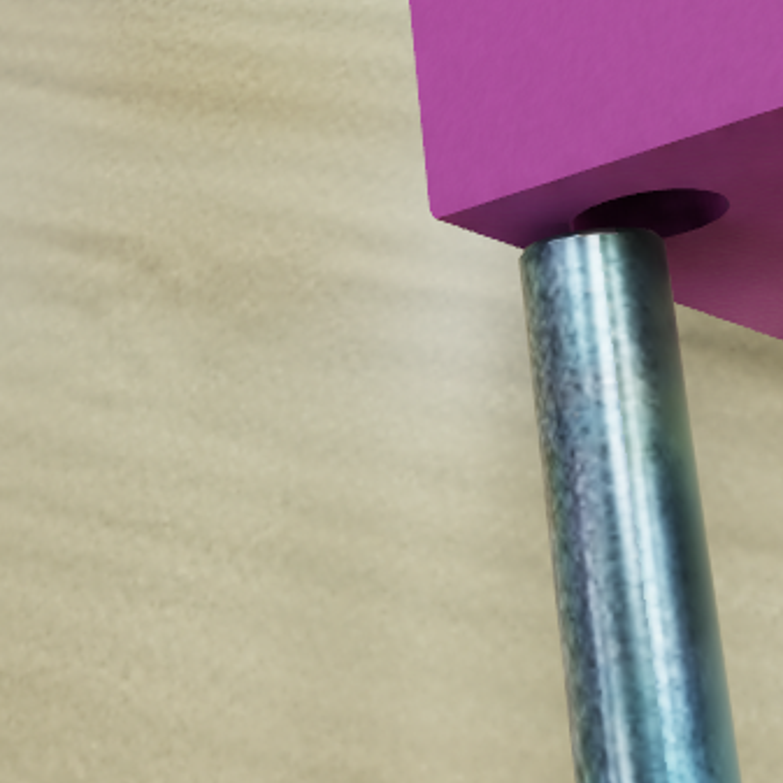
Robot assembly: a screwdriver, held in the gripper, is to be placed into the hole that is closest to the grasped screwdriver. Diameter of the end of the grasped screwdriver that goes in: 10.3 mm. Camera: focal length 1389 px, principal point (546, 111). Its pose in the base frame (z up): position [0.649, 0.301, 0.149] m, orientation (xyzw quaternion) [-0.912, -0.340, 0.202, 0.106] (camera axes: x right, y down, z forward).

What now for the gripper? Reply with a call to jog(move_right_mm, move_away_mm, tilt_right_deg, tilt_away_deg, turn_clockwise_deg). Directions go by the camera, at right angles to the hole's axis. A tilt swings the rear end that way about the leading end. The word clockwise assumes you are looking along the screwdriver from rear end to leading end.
jog(4.3, -1.4, 1, -4, 0)
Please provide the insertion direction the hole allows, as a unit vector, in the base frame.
[-0.78, 0.62, 0.00]
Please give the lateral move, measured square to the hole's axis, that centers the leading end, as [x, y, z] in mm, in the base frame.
[2.8, 3.5, 0.5]
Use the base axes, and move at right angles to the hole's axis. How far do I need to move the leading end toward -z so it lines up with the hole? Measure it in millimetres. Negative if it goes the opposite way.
-0.5
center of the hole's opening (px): (649, 217)
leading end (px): (590, 244)
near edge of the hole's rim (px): (647, 191)
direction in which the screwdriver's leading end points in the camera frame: [-0.11, -0.94, 0.31]
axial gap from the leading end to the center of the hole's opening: 0.9 mm
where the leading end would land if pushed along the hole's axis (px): (589, 232)
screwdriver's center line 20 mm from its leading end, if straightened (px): (633, 540)
